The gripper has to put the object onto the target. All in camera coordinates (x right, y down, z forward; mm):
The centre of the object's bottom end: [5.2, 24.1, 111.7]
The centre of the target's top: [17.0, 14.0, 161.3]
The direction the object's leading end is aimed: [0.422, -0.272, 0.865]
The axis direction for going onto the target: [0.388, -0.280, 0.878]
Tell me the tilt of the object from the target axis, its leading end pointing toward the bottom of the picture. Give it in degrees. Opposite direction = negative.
0
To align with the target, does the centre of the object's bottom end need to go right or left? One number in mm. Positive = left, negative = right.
8.6
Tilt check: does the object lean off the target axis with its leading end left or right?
Right
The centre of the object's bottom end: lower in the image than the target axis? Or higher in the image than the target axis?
Higher
